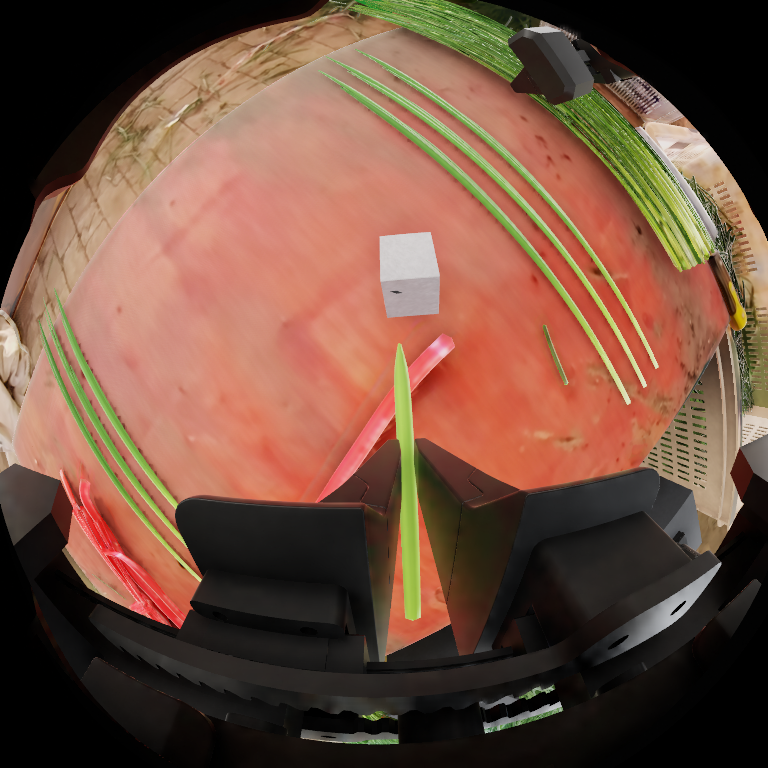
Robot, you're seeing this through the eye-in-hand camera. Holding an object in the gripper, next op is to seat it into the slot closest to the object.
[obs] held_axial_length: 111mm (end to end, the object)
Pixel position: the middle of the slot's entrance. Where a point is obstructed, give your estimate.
[396, 292]
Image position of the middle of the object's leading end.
[399, 343]
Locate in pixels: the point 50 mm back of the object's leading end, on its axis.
[406, 455]
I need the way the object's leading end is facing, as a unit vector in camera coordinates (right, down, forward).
[-0.03, -0.89, 0.46]
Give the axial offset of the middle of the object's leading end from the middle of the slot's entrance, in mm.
33.3 mm
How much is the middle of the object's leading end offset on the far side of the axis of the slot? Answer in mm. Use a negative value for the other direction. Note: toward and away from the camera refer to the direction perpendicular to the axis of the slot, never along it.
-2.1
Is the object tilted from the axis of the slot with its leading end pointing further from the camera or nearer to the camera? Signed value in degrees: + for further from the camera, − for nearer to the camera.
0.4
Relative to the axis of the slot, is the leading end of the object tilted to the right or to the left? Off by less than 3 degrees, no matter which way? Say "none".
none
